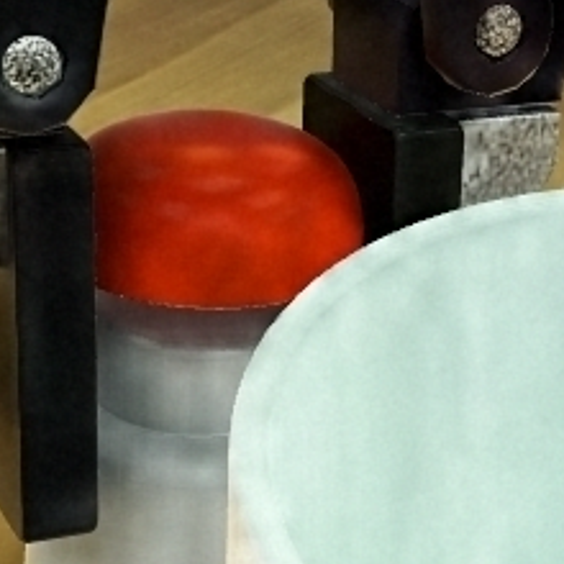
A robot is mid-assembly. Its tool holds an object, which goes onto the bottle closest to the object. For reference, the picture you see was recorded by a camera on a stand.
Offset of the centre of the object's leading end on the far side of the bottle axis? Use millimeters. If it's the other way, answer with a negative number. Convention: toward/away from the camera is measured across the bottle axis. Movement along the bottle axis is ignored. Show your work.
Leading end at [206, 249], bottle at [197, 290]
Gap along the axis ≈ 6.0 mm
Pushed straight on, it lands at [203, 303]
Its miss has a component of 12.1 px to the near side
Scale that way ≈ 5.2 px/mm
Offset = 12.1 / 5.2 = 2.3 mm
So: -2.3
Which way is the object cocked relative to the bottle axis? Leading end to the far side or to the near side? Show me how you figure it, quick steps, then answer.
If it were straight, the object would be seen about 61° from end-on
It's seen about 68° from end-on
Its top leans 68 - 61 = 7° to the far side, so its leading end points to the near side
So: Near side
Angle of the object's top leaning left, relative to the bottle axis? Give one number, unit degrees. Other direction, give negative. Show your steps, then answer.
Leading end at [206, 249]
10 mm back along its center line: [209, 150]
If it were straight, that would be at [211, 155]
The difference has a component of 2.7 px left
At about 10.8 px/mm, that's 2.7 / 10.8 = 0.2 mm
Its top leans asin(0.2 / 10) = 1° that way, so its leading end points right
So: 1
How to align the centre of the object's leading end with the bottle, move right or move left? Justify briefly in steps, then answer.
Leading end at [206, 249], bottle at [197, 290]
Gap along the axis ≈ 6.0 mm
Pushed straight on, it lands at [203, 303]
Its miss has a component of 6.6 px right
Scale that way ≈ 10.31 px/mm
Offset = 6.6 / 10.31 = 0.6 mm
So: Left
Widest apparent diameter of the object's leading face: 314 px
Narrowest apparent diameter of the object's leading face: 115 px
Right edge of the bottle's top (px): [310, 297]
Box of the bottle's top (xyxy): [85, 237, 307, 349]
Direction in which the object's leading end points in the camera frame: [-0.08, 0.91, 0.41]
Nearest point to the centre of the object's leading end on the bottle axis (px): [200, 237]
